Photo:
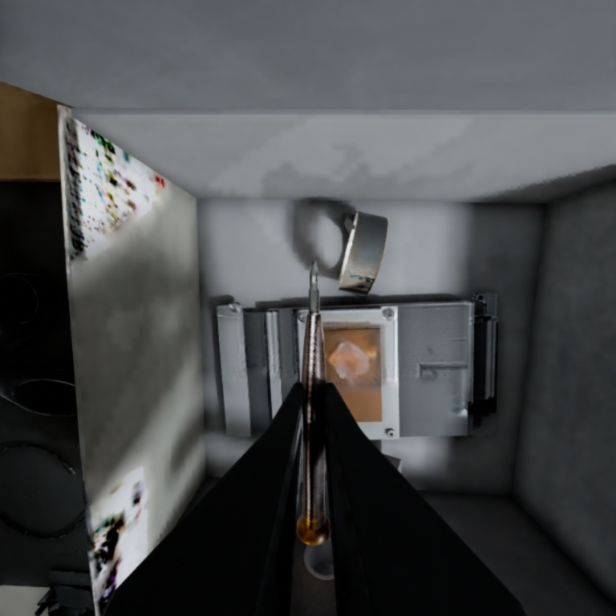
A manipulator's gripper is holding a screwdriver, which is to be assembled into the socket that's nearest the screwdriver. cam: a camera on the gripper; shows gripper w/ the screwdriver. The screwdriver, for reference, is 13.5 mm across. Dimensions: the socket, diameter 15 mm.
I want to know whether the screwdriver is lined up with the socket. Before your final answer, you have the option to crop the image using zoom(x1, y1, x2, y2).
zoom(170, 346, 440, 616)
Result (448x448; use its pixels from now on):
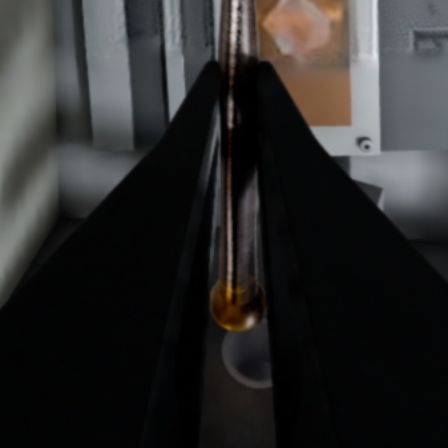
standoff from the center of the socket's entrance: 15 mm

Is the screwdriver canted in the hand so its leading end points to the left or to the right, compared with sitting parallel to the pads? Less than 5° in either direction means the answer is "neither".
neither
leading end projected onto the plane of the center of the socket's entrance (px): [238, 366]
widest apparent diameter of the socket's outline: 61 px
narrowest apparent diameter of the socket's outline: 57 px
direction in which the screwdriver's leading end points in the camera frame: [0.00, 1.00, 0.10]
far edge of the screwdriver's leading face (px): [238, 285]

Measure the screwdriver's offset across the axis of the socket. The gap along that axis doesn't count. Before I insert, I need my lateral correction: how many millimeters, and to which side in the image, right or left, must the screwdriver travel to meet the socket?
5 mm, right

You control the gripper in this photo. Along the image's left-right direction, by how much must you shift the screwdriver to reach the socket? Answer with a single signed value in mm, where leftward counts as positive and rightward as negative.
-5 mm

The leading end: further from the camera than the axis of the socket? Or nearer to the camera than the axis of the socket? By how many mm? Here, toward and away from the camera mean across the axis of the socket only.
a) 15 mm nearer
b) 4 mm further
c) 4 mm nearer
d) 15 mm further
c

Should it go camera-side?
No.
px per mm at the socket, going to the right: 4.0
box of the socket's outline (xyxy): [228, 322, 287, 380]
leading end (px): [238, 309]
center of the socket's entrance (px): [257, 349]
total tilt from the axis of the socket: 0.1°
